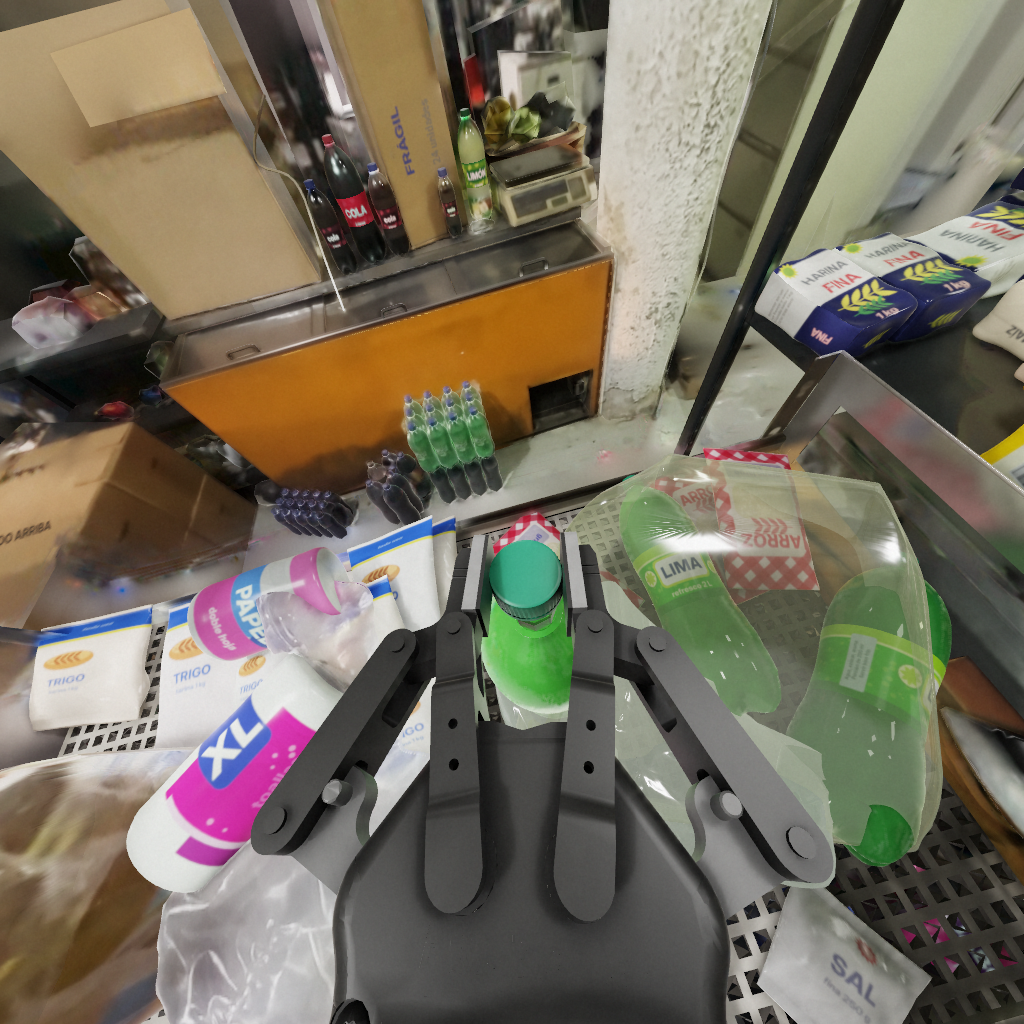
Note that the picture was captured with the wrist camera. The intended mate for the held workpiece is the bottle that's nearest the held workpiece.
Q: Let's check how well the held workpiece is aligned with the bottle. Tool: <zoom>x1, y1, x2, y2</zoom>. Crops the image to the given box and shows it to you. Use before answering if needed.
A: <zoom>440, 540, 580, 680</zoom>
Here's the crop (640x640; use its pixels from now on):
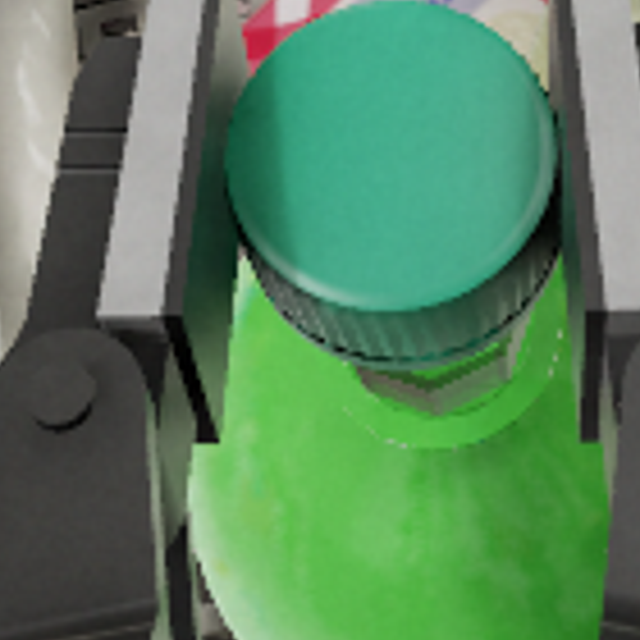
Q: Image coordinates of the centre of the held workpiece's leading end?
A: (403, 208)
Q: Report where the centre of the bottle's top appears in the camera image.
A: (425, 283)
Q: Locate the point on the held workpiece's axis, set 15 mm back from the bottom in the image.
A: (389, 149)
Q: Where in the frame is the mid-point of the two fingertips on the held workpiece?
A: (393, 80)
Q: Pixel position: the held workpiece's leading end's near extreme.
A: (447, 365)
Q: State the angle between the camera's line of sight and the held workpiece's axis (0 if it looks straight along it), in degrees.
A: 21°
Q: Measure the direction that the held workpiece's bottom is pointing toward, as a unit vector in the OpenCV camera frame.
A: [0.12, 0.53, 0.84]
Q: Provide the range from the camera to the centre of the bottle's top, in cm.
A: 20.4 cm
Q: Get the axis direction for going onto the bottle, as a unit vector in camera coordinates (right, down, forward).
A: [0.14, 0.52, 0.84]
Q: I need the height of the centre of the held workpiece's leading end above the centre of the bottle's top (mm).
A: 46 mm
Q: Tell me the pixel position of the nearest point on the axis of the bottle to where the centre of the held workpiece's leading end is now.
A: (386, 144)
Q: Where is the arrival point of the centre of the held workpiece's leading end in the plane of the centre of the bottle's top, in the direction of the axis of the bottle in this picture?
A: (440, 338)
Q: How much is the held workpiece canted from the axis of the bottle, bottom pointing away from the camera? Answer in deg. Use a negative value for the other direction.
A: 0
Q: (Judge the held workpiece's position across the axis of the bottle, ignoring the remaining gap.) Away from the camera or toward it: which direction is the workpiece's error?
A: Toward the camera.
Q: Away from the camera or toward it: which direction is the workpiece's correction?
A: Away from the camera.
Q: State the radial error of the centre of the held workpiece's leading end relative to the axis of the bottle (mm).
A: 7 mm
